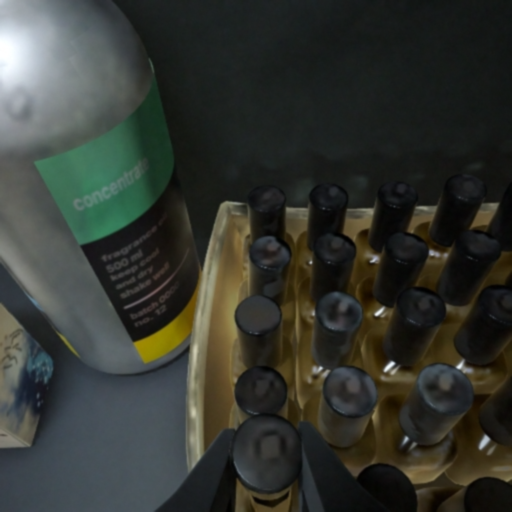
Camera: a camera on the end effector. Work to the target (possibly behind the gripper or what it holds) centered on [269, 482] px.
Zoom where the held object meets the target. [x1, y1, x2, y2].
[200, 352, 360, 512]
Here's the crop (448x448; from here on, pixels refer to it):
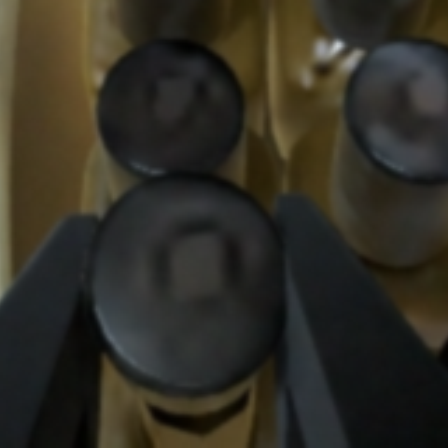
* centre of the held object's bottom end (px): [189, 319]
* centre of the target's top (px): [193, 365]
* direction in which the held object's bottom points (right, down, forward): [0.03, 0.51, 0.86]
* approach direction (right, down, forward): [0.05, 0.62, 0.78]

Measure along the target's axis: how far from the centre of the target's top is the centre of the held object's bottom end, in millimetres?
Unclear from nearly end-on: probably 0 to 14 mm. A side view would help.
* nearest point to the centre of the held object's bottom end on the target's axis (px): [193, 359]
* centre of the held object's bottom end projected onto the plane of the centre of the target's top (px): [189, 325]

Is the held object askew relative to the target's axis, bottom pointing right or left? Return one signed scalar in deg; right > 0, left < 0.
-1

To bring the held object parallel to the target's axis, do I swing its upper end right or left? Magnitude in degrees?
left, 1 degree

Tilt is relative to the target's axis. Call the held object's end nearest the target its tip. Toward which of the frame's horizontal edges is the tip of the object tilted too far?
Toward the top edge

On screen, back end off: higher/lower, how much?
Lower, 8°

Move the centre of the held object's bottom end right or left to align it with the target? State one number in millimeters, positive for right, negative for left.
0

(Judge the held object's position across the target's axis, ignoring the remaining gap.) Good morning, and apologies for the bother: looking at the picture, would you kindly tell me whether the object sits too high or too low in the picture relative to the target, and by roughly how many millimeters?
Too high, by 3 mm

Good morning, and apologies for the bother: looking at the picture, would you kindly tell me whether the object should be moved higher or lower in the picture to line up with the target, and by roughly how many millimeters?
Lower, by 3 mm
